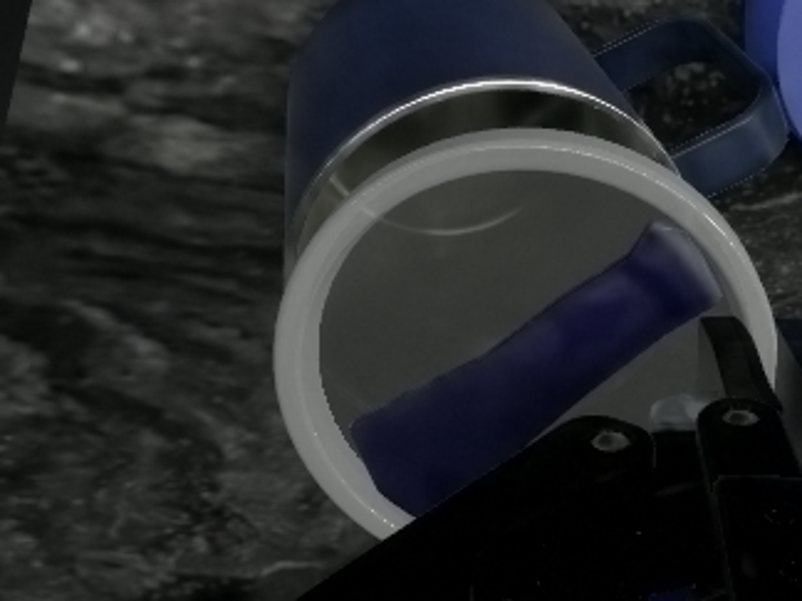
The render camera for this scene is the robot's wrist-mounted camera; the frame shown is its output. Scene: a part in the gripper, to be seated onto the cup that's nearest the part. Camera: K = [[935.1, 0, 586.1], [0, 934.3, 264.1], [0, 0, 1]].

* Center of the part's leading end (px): (529, 363)
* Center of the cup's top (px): (501, 279)
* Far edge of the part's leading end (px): (584, 551)
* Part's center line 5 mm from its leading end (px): (527, 376)
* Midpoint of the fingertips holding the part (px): (750, 367)
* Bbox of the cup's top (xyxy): [283, 80, 697, 440]
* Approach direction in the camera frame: [-0.25, -0.50, 0.83]
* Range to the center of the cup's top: 19.8 cm
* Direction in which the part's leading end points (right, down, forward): [-0.01, -0.39, 0.92]

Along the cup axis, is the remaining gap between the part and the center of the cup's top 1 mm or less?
No
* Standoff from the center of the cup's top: 2.8 cm

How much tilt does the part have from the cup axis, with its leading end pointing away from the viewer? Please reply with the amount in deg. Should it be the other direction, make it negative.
11.6

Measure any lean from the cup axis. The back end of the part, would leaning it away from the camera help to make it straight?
Yes

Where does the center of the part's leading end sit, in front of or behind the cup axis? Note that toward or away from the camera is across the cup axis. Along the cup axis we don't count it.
Behind

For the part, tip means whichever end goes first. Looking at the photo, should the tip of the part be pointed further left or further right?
It should be pointed further left.
